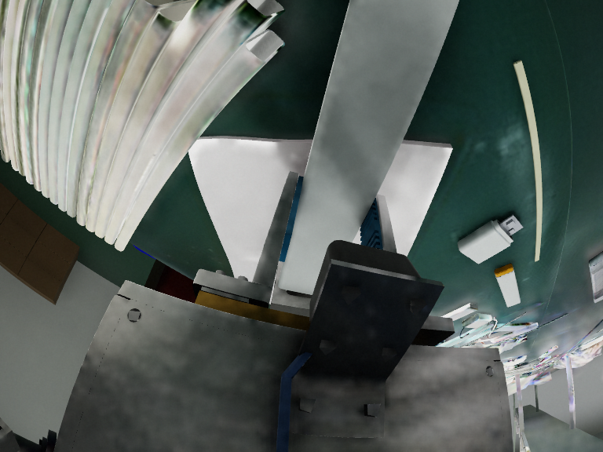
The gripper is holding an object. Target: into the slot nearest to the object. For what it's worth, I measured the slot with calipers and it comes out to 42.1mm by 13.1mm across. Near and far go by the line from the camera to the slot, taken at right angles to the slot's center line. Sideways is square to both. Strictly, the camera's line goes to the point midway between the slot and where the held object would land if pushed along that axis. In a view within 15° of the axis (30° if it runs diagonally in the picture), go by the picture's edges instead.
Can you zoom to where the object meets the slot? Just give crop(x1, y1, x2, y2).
crop(210, 140, 410, 340)
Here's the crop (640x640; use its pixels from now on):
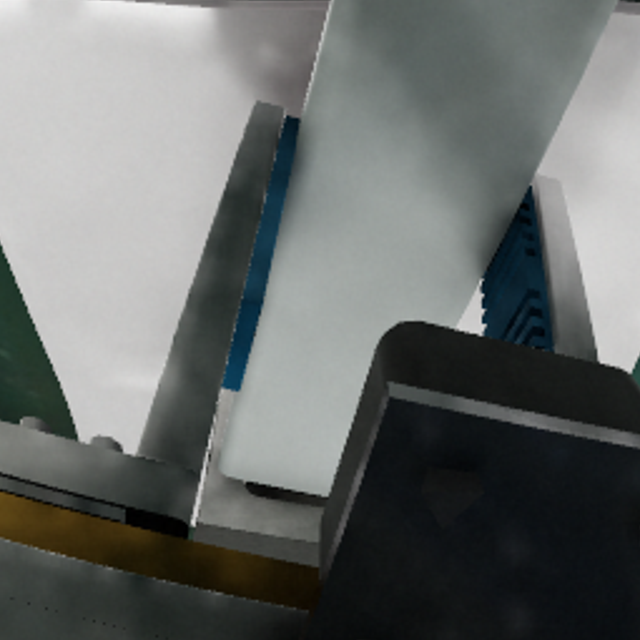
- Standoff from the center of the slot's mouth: 3.4 mm
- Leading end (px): (292, 470)
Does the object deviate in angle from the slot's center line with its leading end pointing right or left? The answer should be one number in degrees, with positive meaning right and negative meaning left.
0
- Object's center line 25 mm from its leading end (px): (312, 422)
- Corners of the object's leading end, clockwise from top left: (222, 436), (367, 466), (364, 503), (214, 473)
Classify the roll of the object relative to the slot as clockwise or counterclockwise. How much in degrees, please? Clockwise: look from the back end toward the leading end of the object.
1° clockwise
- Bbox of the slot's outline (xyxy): [242, 451, 396, 518]
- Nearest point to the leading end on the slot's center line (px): (323, 480)
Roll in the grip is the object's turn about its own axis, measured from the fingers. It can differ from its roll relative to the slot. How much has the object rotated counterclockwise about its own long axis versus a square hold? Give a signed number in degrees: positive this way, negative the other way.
0
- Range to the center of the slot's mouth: 23.3 cm
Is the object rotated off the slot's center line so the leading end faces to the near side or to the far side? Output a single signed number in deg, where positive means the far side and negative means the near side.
-5
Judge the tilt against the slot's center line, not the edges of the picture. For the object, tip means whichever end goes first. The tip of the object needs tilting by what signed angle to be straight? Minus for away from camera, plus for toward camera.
-5°
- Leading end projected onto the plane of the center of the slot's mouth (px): (290, 475)
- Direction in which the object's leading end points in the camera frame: [-0.19, 0.66, 0.72]
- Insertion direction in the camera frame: [-0.16, 0.61, 0.78]
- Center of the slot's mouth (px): (321, 485)
